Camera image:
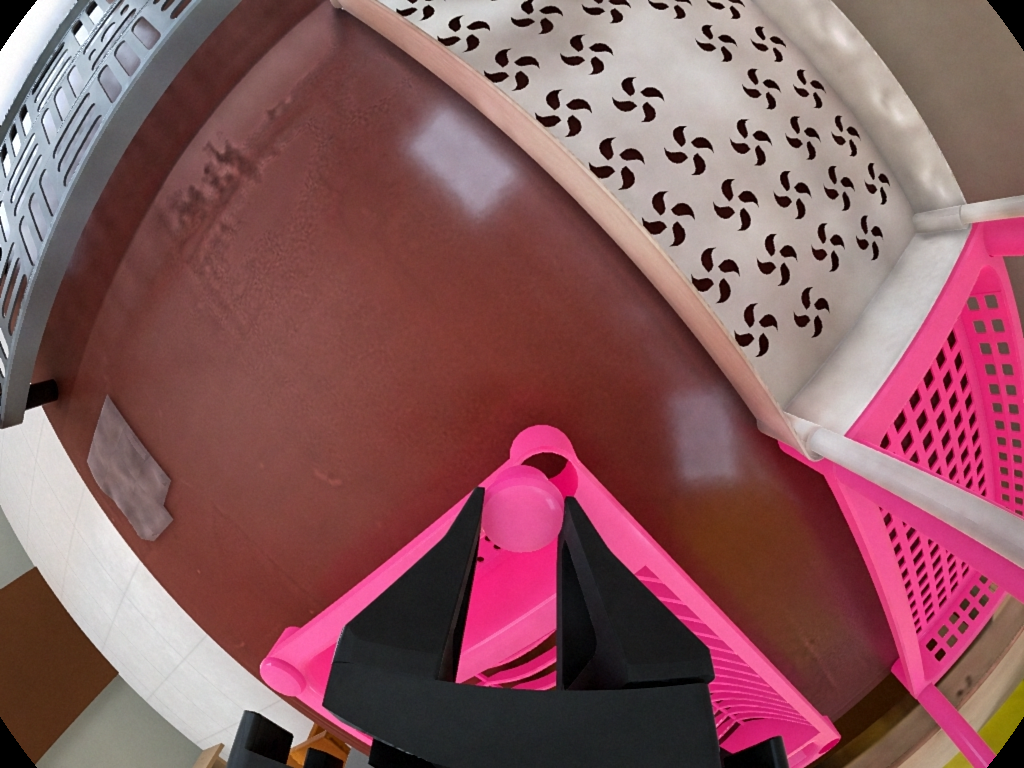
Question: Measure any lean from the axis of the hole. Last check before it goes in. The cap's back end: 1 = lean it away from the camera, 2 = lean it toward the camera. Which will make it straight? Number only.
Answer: 2

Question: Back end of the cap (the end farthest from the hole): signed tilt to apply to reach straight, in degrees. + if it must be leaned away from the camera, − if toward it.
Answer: -5.0°

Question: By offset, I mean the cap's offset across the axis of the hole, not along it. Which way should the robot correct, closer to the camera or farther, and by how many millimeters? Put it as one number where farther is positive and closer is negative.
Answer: -2.2 mm

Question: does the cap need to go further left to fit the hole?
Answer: no

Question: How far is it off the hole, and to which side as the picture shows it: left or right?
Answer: 9.7 mm to the left

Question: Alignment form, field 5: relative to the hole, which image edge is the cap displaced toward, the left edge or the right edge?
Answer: Left edge
